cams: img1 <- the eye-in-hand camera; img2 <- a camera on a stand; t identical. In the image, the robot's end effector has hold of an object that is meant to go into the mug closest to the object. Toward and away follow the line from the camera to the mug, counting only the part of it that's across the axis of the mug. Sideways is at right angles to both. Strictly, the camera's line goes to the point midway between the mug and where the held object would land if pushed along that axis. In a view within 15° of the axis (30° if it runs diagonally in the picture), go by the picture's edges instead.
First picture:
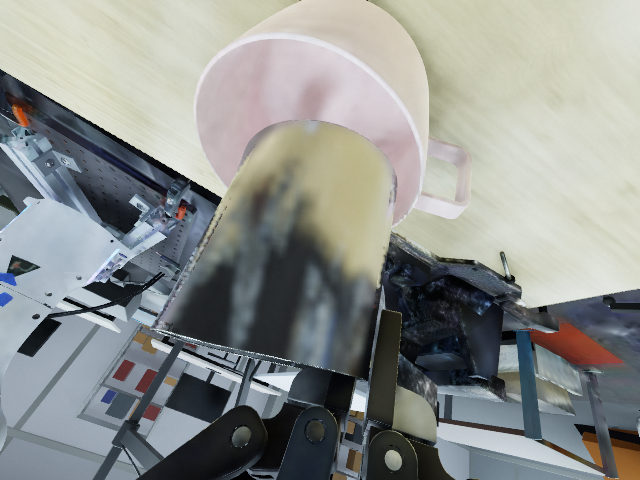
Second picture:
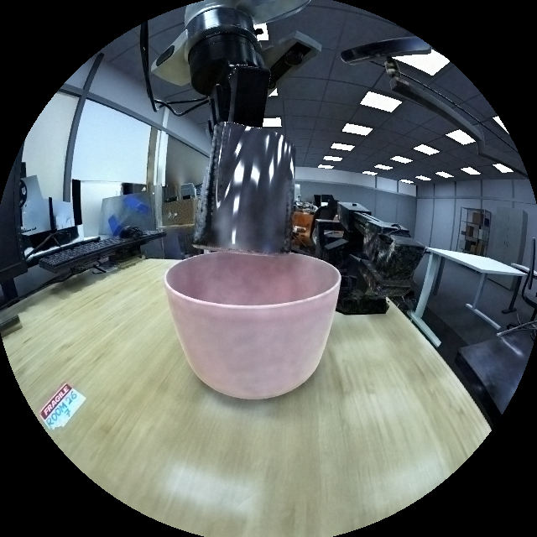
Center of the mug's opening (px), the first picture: (301, 170)
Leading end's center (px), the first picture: (319, 180)
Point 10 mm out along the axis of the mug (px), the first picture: (295, 182)
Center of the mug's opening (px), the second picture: (252, 266)
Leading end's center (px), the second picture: (241, 250)
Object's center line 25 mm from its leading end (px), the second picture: (244, 218)
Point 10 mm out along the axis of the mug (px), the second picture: (252, 253)
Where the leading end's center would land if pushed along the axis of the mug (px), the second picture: (241, 262)
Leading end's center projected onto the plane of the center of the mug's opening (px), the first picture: (325, 168)

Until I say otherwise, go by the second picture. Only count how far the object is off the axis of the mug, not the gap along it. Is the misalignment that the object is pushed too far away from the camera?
Yes

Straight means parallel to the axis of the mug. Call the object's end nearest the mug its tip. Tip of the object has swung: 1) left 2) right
1

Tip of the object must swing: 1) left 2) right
2

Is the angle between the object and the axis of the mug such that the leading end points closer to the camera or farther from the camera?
Closer

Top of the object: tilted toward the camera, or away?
Away

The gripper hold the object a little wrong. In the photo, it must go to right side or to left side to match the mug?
Right side

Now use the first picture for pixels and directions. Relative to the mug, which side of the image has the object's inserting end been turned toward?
Left

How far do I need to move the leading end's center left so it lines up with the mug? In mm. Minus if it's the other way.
10.4

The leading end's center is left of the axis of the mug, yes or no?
No
